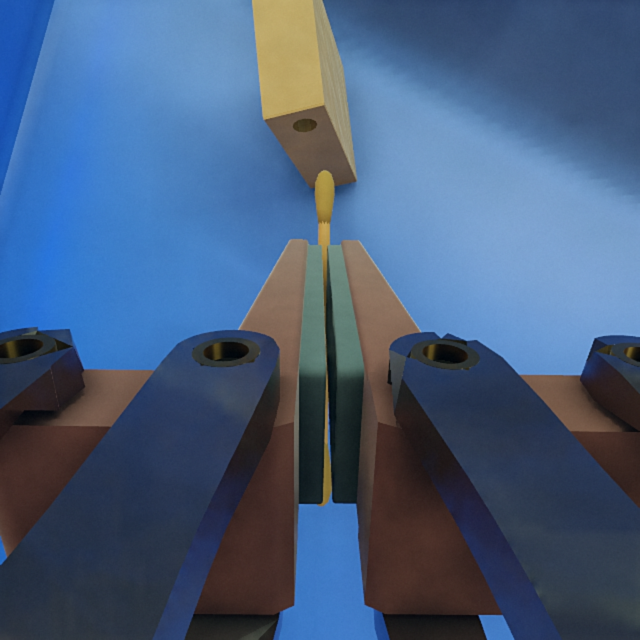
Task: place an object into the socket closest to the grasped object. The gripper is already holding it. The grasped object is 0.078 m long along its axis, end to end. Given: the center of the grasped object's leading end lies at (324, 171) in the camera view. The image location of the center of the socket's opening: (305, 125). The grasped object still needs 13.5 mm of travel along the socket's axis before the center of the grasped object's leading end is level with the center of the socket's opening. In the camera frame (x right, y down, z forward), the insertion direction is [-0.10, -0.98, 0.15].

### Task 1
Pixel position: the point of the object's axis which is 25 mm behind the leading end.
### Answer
(323, 271)
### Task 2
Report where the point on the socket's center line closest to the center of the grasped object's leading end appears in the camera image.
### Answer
(310, 175)
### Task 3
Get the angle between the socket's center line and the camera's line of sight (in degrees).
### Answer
59
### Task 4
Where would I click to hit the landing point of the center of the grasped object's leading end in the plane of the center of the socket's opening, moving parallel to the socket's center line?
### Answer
(319, 120)
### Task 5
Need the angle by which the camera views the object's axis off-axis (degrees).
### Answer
65
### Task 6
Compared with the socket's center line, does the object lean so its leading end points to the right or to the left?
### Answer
Right
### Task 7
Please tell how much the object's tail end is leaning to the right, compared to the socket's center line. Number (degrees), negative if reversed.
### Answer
-7
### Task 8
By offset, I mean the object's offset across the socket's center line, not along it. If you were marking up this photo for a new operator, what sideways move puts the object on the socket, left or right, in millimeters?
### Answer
Left, 4 mm
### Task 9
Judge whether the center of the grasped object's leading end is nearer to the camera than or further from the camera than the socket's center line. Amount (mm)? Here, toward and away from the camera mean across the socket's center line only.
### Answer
1 mm nearer
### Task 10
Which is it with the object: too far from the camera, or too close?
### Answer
Too close to the camera, 1 mm.
